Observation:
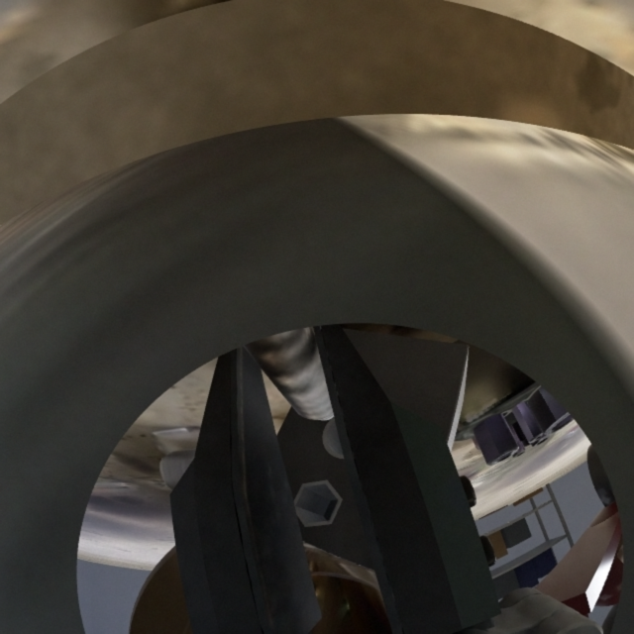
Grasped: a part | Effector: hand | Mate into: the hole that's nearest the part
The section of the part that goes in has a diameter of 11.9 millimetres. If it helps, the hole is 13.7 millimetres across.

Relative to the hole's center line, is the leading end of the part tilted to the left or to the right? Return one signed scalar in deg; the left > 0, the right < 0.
1

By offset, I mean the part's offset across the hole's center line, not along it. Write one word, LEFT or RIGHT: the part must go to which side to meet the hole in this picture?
LEFT

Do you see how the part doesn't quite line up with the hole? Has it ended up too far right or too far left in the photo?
It's ended up too far right.

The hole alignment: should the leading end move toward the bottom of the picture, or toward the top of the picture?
up

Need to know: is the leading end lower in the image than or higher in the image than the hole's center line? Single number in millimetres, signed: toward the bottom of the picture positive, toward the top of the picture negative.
2.6

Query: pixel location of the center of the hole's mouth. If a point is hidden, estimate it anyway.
[346, 434]

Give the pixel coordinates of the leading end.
[326, 410]

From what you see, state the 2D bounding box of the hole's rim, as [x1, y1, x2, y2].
[326, 415, 368, 454]

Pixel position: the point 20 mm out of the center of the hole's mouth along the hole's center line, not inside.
[327, 409]

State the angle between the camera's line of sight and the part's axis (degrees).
31 degrees

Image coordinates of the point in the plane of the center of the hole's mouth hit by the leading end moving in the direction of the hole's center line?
[350, 441]

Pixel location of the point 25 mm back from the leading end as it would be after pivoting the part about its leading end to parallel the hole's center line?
[286, 355]

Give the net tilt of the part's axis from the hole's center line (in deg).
1 degree
